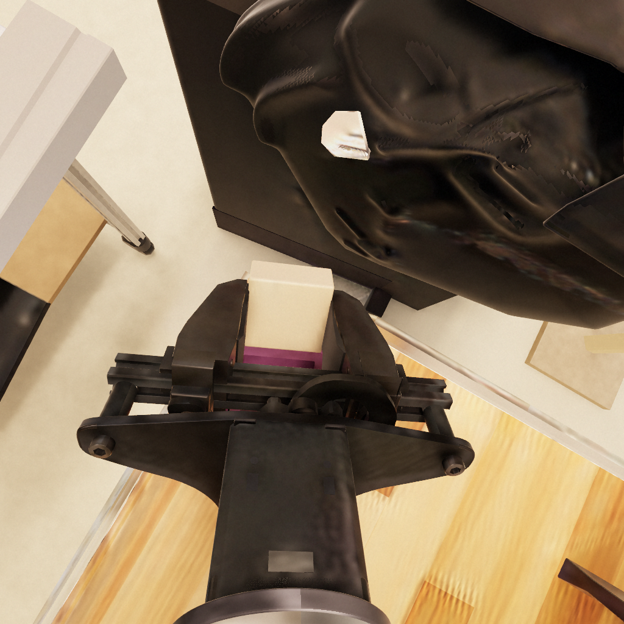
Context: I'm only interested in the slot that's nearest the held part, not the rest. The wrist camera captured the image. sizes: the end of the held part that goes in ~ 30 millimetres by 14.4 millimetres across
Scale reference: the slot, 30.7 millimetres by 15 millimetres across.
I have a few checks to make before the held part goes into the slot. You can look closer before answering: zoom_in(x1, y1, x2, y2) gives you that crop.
zoom_in(200, 230, 390, 420)
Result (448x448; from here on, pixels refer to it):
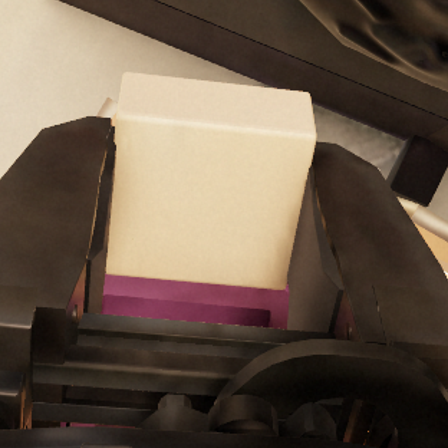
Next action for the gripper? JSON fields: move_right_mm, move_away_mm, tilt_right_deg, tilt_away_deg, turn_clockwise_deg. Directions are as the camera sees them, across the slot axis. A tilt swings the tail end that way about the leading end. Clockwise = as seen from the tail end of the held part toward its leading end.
{"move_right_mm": 0.1, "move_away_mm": -0.3, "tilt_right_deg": 0, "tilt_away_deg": 6, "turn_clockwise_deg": 0}
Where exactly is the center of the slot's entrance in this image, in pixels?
(187, 326)
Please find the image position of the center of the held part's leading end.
(196, 258)
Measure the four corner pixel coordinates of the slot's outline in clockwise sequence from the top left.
(103, 294), (270, 310), (276, 360), (95, 344)
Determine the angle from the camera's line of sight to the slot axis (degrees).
54 deg
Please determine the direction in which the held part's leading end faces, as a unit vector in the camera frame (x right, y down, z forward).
[-0.15, 0.82, 0.55]
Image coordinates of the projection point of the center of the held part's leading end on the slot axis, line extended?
(196, 259)
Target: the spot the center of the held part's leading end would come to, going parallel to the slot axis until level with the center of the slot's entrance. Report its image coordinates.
(186, 325)
